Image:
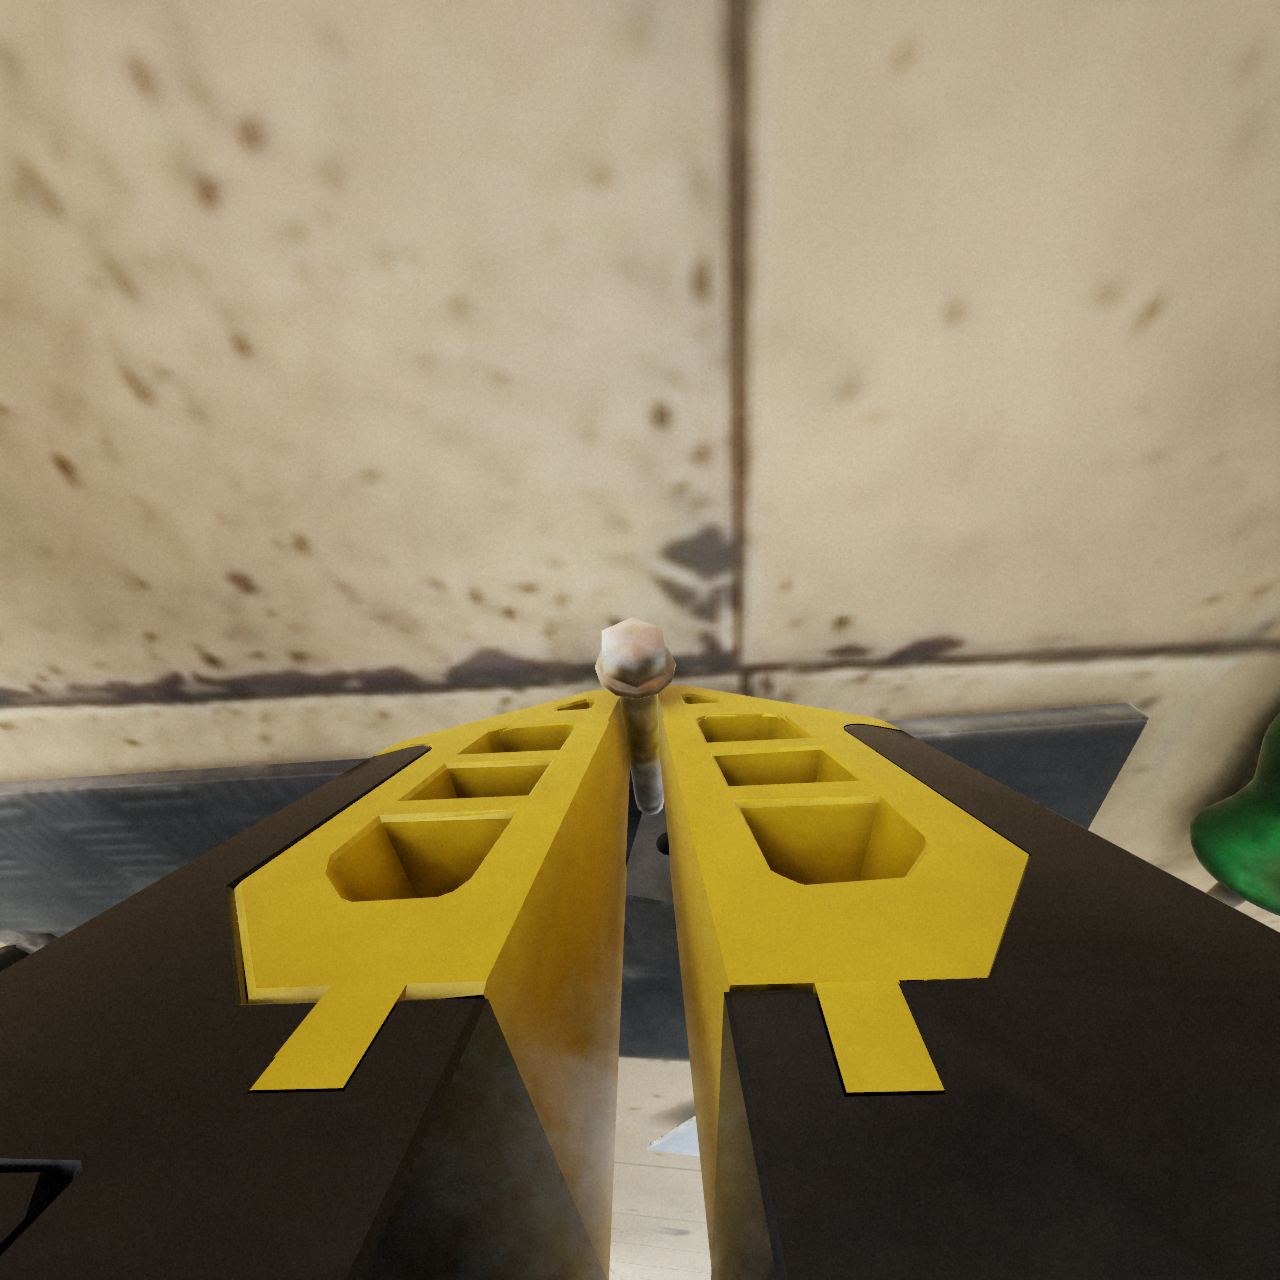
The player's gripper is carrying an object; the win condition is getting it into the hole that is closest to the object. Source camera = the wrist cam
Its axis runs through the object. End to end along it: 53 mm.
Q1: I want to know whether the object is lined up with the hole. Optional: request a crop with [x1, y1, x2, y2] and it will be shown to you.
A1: [520, 670, 820, 970]
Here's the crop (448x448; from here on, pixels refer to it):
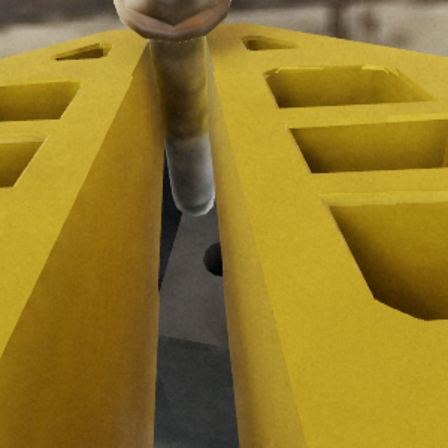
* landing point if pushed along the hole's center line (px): (212, 275)
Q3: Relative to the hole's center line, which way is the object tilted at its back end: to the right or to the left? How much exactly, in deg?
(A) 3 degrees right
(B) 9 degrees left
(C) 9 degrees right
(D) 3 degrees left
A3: A
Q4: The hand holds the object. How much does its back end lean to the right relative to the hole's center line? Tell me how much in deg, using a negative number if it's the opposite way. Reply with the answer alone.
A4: 3
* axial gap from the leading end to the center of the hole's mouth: 20 mm
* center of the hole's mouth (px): (223, 258)
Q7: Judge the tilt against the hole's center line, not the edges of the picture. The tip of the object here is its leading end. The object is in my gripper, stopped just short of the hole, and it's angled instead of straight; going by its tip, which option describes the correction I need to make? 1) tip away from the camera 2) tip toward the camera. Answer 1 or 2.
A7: 2
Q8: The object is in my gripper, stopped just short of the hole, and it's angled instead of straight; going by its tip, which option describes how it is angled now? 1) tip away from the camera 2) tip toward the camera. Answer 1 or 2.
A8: 1
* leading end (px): (193, 196)
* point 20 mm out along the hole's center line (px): (206, 178)
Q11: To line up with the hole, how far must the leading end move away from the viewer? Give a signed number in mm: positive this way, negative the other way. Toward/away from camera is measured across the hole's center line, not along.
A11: 2
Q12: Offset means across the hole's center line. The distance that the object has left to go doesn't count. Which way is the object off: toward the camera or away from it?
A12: Toward the camera, 2 mm.
